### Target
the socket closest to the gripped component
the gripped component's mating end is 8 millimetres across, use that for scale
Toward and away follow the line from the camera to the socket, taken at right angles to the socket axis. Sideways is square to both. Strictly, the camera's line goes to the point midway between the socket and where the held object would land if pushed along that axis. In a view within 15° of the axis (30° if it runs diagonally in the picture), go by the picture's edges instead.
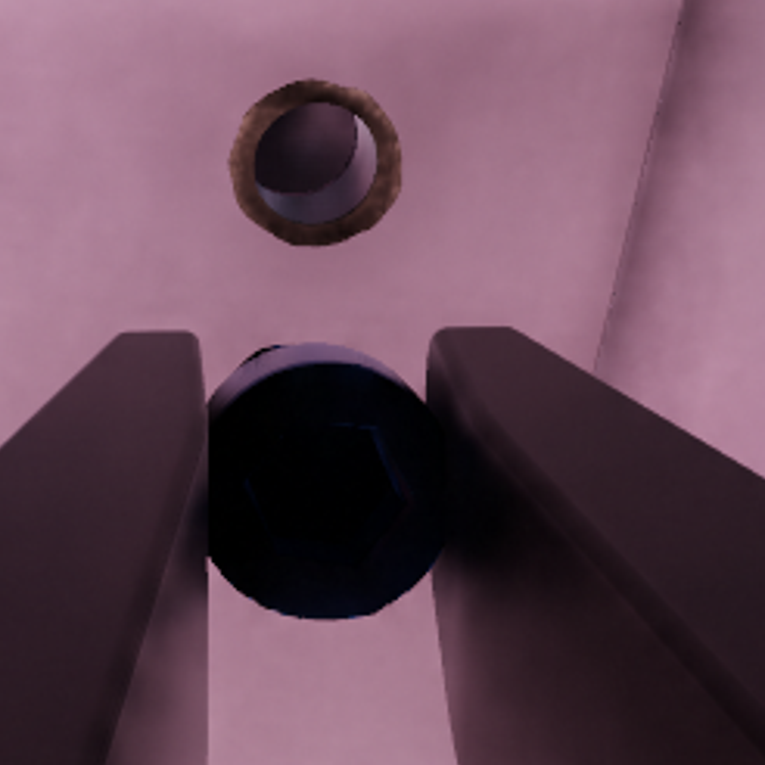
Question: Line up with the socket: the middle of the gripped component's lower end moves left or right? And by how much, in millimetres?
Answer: Right, 9.6 mm
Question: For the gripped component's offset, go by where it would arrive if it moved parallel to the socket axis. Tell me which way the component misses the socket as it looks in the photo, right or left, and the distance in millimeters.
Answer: Left, 9.6 millimeters
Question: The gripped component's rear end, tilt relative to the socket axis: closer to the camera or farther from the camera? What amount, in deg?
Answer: Closer, 12.7°
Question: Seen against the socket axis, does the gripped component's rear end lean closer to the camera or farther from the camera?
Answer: Closer
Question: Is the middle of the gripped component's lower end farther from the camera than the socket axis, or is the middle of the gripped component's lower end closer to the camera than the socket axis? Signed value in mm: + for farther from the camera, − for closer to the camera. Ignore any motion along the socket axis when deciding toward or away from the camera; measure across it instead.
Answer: +2.2
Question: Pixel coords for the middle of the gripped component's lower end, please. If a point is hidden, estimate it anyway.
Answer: (287, 410)
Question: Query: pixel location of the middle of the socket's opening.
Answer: (316, 164)
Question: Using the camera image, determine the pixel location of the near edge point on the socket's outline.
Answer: (286, 110)
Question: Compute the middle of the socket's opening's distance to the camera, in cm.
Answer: 16.4 cm
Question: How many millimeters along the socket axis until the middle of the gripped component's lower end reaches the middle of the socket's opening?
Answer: 34.9 mm
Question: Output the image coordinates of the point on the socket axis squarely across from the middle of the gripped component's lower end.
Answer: (412, 301)
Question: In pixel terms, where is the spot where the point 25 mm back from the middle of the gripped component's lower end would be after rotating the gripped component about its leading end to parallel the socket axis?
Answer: (363, 583)
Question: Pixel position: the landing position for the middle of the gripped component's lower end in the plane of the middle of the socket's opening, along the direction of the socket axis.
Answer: (217, 252)
